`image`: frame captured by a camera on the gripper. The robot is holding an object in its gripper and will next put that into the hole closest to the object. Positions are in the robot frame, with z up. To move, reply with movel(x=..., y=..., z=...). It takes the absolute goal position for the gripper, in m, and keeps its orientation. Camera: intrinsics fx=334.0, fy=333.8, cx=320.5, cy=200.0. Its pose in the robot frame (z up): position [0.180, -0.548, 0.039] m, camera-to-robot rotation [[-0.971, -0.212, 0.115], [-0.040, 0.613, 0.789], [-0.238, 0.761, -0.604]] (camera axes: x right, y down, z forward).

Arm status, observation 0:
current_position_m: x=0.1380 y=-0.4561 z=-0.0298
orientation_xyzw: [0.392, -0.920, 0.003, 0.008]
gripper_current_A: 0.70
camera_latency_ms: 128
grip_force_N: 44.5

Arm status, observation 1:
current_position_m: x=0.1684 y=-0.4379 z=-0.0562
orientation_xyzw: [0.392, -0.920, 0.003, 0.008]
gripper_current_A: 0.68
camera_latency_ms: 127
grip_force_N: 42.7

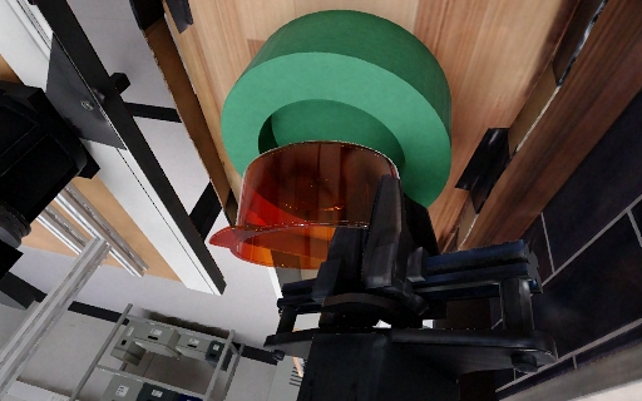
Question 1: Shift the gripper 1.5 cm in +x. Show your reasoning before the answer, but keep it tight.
Now at x=0.1684 y=-0.4379 z=-0.0562
Move by x=0.0150 y=0.0000 z=0.0000
x: 0.1684 + 0.0150 = 0.1834
y: -0.4379 + 0.0000 = -0.4379
z: -0.0562 + 0.0000 = -0.0562
Final answer: movel(x=0.1834, y=-0.4379, z=-0.0562)
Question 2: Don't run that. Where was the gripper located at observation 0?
x=0.1380 y=-0.4561 z=-0.0298
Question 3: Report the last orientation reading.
[0.392, -0.920, 0.003, 0.008]
